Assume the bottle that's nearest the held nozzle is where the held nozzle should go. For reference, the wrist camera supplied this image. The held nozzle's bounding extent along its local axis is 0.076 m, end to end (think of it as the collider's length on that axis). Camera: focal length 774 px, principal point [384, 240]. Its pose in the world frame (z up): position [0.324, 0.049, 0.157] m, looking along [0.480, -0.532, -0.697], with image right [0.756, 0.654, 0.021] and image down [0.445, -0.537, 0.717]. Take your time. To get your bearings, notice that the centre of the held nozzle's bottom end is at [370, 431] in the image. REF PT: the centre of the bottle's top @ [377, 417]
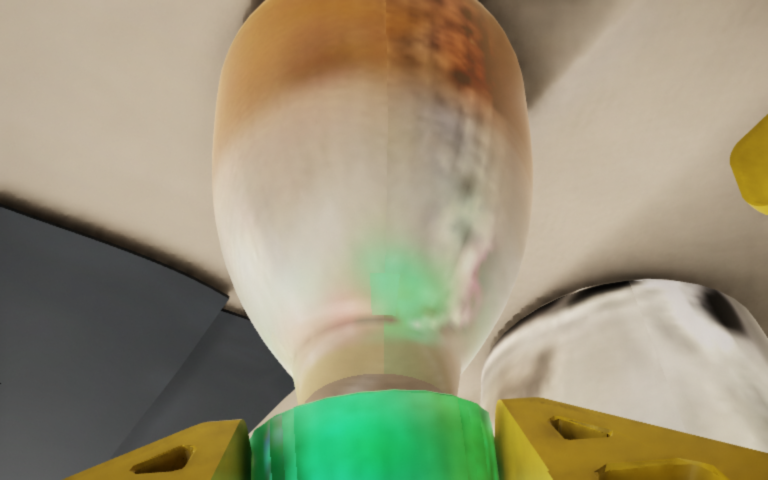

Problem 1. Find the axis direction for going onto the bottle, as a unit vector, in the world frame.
[0.00, 0.00, -1.00]
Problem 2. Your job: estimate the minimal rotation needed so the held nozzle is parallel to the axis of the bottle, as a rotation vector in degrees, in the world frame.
[-6, -12, 0]
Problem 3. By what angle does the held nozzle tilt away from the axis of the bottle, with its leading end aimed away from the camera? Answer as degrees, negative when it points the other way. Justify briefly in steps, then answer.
If it were straight, the held nozzle would be seen about 60° from end-on
It's seen about 72° from end-on
Its back end leans 72 - 60 = 12° further from the camera, so its leading end points nearer to the camera
So: -12
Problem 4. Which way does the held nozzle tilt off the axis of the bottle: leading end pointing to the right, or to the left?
left
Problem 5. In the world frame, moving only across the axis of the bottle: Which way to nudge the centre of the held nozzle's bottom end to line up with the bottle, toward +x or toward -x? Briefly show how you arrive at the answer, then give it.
Move to the right ≈ 1.0 mm, along [0.76, 0.65, 0.00]
Move further from the camera ≈ 14.6 mm, along [0.65, -0.76, 0.00]
x: 1.0 × 0.76 + 14.6 × 0.65 = 10.2 mm
So: +x
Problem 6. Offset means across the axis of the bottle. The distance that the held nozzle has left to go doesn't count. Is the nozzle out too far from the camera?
No
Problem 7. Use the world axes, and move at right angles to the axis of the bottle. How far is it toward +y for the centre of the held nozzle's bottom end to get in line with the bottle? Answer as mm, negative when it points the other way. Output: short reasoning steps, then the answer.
Move to the right ≈ 1.0 mm, along [0.76, 0.65, 0.00]
Move further from the camera ≈ 14.6 mm, along [0.65, -0.76, 0.00]
y: 1.0 × 0.65 + 14.6 × -0.76 = -10.4 mm
So: -10.4
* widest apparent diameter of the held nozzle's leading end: 243 px
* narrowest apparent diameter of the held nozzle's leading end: 77 px
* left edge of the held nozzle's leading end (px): [249, 442]
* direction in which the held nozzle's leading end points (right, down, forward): [-0.10, -0.85, 0.52]
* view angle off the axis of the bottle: 59°
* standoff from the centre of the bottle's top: 10.9 mm
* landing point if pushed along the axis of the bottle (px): [369, 363]
